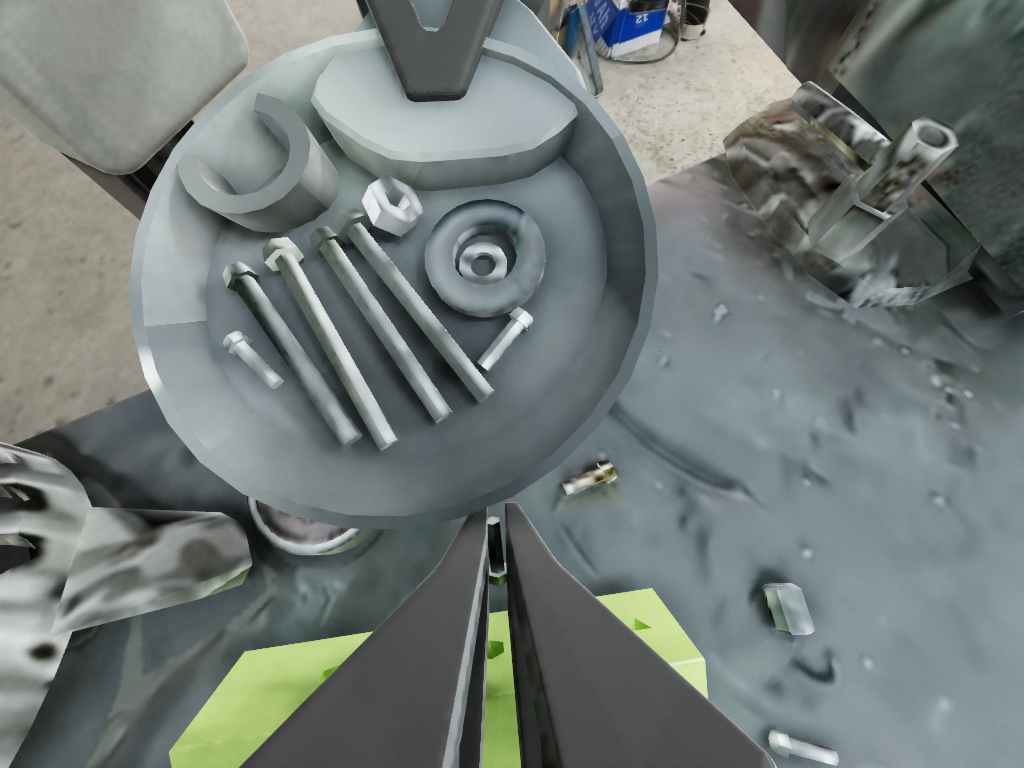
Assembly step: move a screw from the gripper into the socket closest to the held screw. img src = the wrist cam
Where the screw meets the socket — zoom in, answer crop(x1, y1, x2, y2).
crop(390, 508, 650, 768)
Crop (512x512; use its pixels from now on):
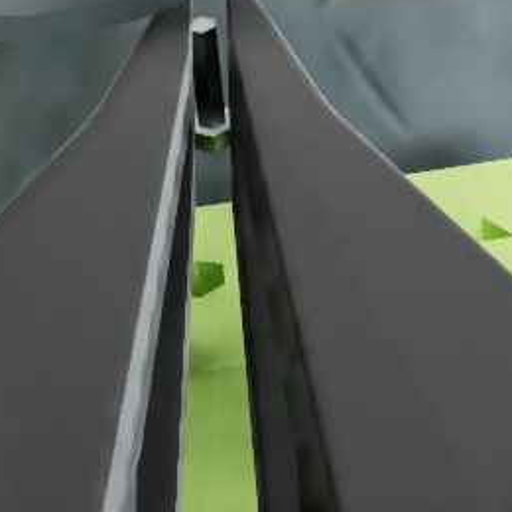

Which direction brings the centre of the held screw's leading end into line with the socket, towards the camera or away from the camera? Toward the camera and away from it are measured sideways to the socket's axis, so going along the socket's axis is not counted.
Away

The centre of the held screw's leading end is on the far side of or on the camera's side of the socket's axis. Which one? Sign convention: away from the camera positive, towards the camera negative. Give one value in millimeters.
-1

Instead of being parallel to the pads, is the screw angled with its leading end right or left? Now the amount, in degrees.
4.6° right

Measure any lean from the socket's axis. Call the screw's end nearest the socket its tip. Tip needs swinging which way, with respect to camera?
Toward the camera.

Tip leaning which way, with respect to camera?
Away from the camera.

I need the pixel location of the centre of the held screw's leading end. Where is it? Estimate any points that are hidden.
(214, 140)

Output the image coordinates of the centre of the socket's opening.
(198, 278)

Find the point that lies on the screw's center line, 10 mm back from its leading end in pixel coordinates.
(206, 71)

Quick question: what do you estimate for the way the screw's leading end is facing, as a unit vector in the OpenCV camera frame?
[0.09, 0.97, 0.23]

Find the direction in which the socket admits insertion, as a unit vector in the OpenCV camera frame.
[0.11, 0.99, 0.09]

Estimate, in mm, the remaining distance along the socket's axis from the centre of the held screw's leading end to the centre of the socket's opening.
19 mm

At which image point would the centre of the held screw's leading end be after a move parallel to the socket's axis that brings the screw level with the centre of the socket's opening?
(230, 280)

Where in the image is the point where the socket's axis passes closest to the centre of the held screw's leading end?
(182, 139)

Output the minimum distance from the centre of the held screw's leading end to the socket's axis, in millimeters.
4
